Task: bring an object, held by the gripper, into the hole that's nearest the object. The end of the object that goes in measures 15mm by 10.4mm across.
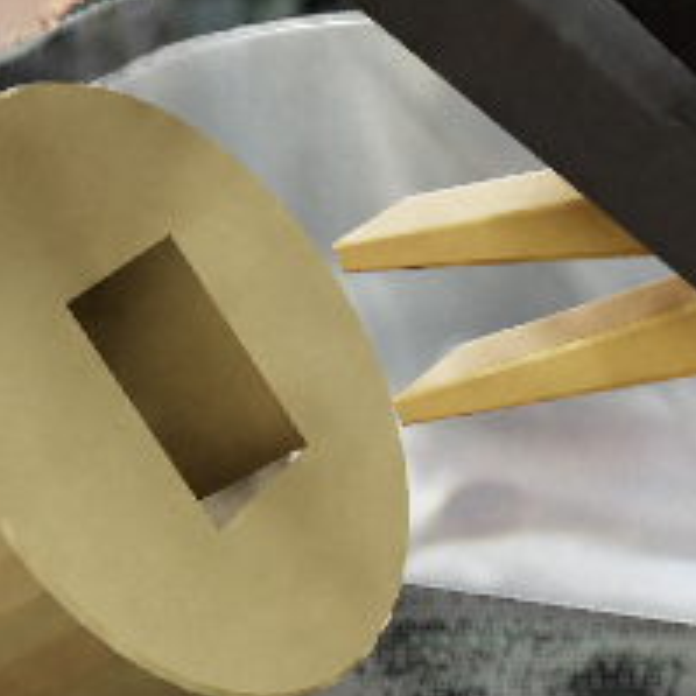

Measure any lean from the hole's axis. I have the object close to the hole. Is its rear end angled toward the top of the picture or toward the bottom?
Bottom

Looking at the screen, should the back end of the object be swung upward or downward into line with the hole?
upward

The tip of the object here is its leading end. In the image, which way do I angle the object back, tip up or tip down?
Tip down

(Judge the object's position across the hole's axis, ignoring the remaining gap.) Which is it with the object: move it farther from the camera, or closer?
Move it closer to the camera, 2.4 mm.

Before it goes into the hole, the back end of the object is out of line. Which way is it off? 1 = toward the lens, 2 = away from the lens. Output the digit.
1

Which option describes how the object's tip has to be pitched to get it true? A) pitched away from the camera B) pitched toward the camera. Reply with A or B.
B

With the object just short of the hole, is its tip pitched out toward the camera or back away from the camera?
Back away from the camera

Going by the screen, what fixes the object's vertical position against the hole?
Bring it higher
